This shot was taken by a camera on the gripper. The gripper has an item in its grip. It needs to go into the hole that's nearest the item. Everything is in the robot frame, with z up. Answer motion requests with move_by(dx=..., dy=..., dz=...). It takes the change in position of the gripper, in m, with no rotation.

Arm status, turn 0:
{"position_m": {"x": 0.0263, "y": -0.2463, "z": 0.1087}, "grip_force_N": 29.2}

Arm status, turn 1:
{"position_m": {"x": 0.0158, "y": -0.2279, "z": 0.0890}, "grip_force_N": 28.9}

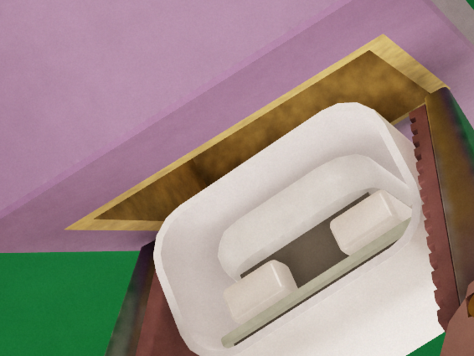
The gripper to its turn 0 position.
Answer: move_by(dx=0.0105, dy=-0.0184, dz=0.0197)
